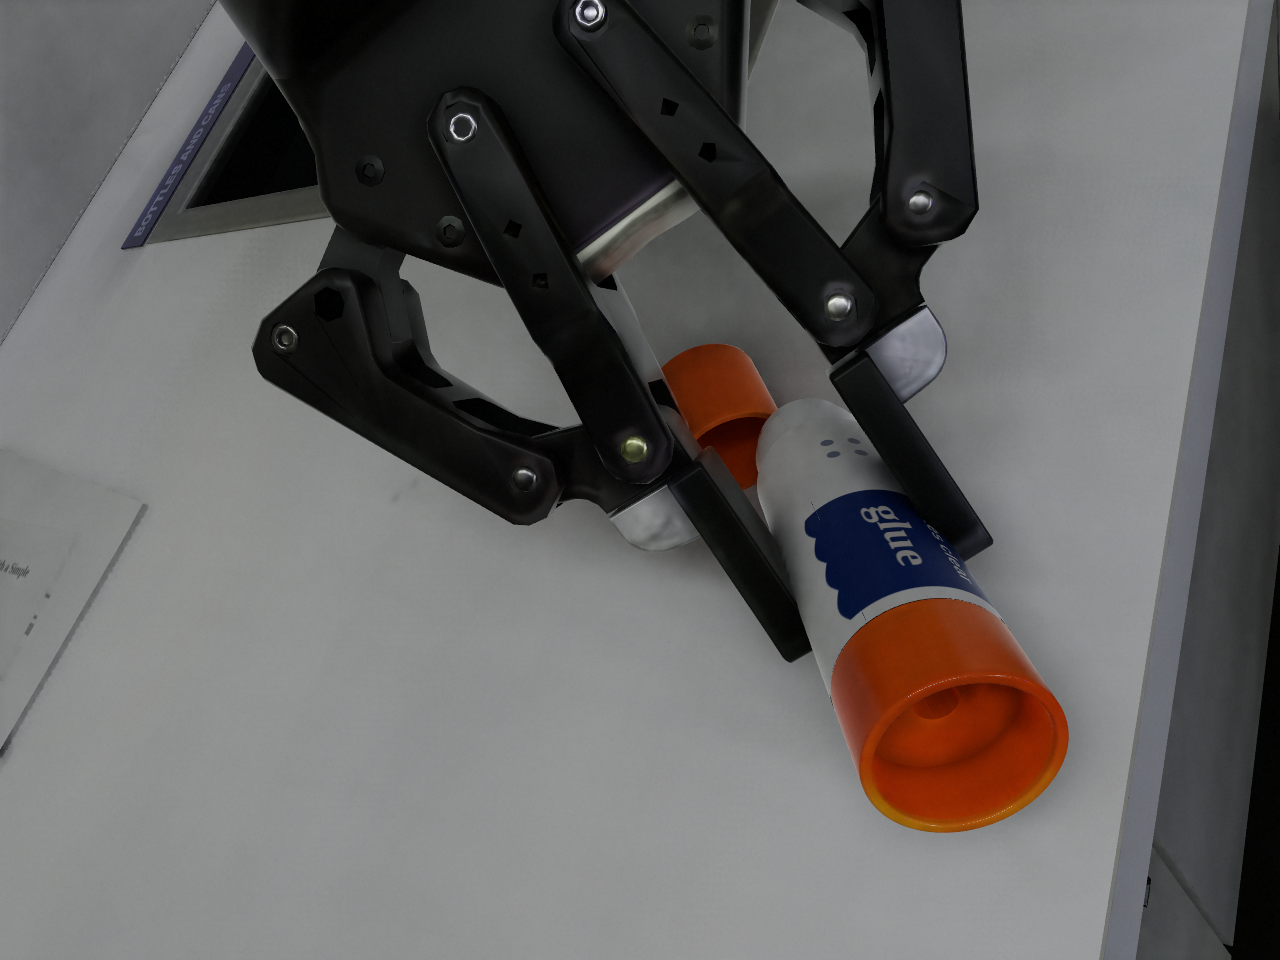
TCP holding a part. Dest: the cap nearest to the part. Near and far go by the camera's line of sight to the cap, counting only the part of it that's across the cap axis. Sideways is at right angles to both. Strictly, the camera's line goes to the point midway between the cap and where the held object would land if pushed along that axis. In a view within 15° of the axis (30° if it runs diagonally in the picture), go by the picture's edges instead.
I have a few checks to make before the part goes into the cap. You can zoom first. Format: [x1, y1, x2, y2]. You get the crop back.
[560, 260, 1160, 860]
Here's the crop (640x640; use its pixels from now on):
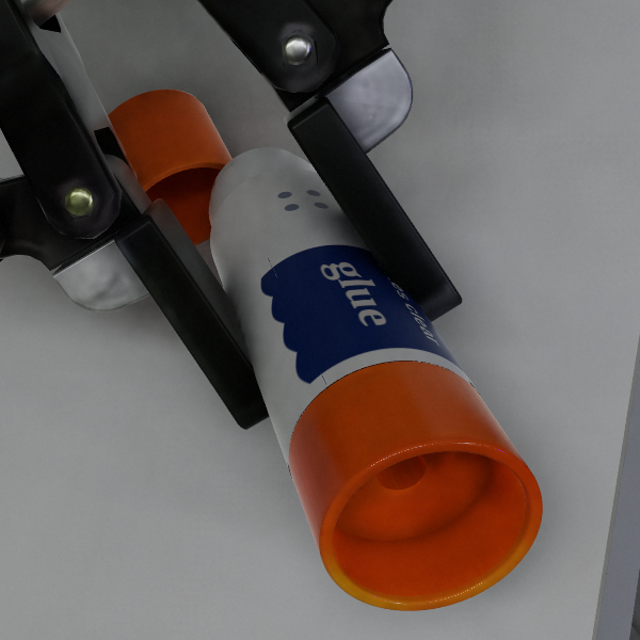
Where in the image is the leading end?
(262, 195)
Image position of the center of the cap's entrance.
(185, 209)
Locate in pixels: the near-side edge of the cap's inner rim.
(166, 176)
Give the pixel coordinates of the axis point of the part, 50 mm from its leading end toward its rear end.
(328, 327)
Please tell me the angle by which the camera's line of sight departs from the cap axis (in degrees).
52°
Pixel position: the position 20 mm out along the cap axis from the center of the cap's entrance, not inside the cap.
(218, 281)
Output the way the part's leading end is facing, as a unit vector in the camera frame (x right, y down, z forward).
[-0.06, -0.45, 0.89]
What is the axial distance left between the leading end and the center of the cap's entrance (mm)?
6.9 mm
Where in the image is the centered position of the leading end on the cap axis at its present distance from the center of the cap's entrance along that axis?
(196, 233)
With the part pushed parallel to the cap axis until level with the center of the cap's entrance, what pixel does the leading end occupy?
(249, 172)
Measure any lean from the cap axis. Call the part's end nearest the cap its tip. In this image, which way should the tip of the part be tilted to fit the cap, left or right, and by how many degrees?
Left, 2 degrees
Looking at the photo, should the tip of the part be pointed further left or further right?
It should be pointed further left.
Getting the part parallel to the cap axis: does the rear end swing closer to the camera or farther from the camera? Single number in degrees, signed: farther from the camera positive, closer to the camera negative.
25
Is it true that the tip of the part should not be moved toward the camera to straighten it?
No
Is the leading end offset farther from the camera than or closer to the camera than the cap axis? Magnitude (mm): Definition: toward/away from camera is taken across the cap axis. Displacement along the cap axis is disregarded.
closer, 1.7 mm
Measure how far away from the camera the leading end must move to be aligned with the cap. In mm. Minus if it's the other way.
1.7
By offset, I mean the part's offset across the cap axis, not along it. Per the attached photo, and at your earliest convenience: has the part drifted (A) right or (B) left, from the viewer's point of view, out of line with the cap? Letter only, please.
A
